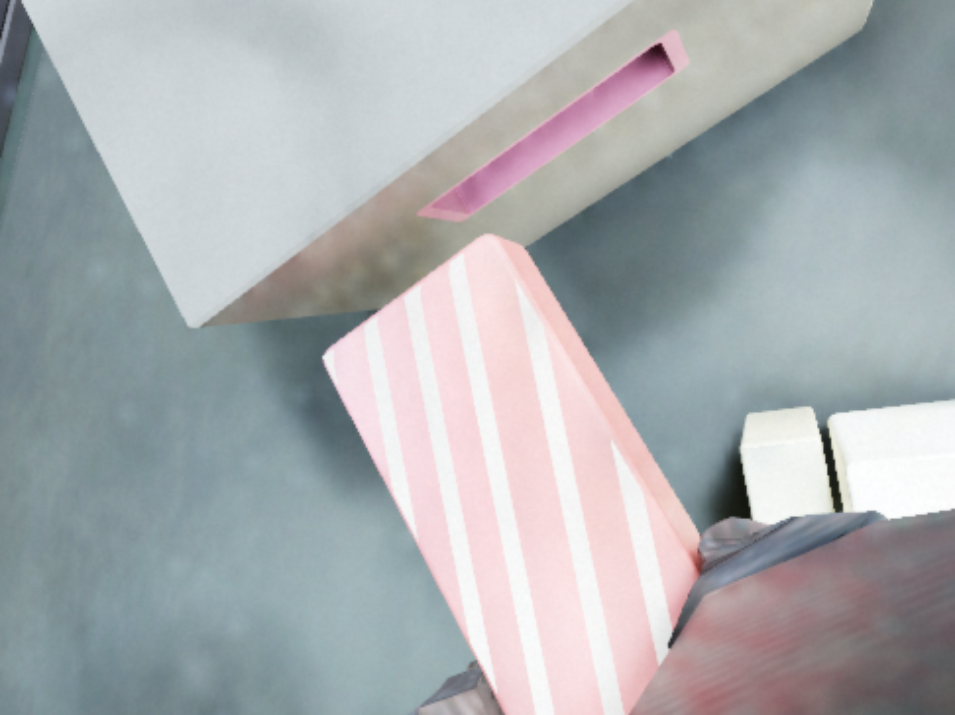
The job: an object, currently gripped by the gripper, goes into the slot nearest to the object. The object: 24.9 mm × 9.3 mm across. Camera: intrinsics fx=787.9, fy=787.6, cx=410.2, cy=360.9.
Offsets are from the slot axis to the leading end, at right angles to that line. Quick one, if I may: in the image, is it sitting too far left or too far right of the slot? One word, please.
left
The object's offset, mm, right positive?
-21.9 mm
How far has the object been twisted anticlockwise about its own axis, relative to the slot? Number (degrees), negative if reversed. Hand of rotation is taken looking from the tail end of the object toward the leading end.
-1
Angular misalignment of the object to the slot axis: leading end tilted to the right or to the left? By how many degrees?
Left, 1 degree
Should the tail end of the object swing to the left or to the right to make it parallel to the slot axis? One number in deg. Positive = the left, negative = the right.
+1
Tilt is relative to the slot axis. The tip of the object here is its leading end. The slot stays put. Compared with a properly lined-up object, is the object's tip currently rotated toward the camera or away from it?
The tip is rotated 7° away from the camera.
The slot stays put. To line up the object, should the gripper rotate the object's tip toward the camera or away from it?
Rotate the tip 7° toward the camera.
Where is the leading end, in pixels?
[417, 297]
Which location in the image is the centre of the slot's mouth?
[552, 139]
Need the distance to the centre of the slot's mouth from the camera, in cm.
9.4 cm
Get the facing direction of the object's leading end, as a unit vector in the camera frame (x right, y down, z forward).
[-0.47, -0.85, 0.23]
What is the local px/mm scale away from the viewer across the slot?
2.6
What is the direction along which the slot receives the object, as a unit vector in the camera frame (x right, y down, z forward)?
[-0.48, -0.87, 0.12]
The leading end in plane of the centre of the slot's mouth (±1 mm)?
No
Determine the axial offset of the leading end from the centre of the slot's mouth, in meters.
0.0084 m
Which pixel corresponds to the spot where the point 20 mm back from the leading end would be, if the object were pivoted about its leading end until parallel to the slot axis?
[504, 453]
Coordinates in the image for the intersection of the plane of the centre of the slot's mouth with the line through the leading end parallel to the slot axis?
[382, 234]
